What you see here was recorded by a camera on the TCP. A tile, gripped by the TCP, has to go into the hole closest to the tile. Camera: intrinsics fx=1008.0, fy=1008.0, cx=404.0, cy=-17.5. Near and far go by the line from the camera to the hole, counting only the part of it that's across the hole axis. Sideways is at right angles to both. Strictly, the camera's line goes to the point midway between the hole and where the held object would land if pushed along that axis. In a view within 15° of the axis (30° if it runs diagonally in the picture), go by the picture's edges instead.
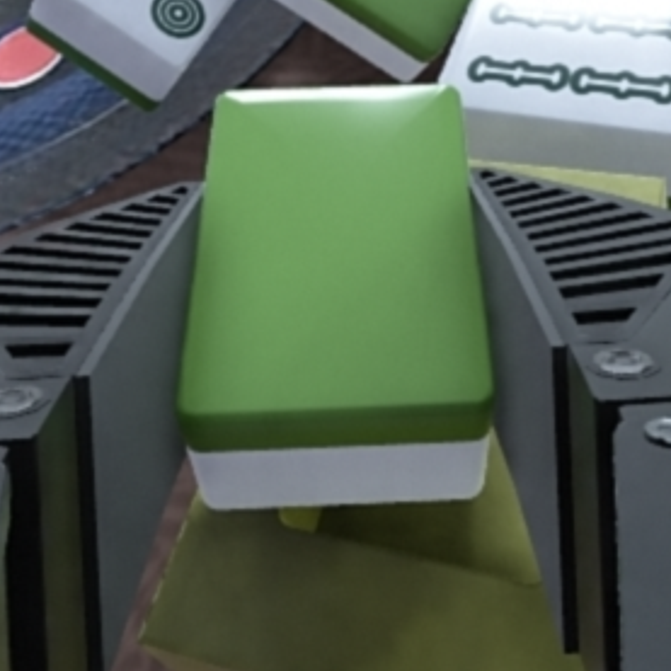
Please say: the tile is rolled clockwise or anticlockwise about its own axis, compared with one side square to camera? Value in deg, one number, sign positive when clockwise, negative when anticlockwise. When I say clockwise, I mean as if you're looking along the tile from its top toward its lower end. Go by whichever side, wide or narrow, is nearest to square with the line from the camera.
4
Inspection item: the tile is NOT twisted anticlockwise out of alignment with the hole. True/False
False
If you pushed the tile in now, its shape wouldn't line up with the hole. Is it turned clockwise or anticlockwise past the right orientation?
It's turned anticlockwise past it.
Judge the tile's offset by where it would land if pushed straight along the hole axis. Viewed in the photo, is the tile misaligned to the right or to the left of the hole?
Left
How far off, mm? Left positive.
12 mm
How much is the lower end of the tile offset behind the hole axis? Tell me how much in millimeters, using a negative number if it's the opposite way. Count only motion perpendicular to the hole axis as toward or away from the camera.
9
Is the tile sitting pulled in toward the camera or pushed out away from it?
Pushed out away from the camera, 9 mm.
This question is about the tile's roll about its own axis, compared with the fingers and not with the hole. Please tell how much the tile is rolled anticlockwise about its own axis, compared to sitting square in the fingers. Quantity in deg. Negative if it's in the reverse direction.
-1
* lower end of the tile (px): [344, 328]
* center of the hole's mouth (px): [450, 366]
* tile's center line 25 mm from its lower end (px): [337, 224]
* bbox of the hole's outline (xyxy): [273, 207, 602, 587]
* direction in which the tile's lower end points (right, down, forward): [0.00, 0.76, 0.65]
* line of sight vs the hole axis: 29 deg
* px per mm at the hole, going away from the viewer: 6.5
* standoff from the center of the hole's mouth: 7 mm
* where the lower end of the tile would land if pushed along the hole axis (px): [355, 352]
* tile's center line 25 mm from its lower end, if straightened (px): [296, 228]
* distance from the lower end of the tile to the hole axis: 15 mm
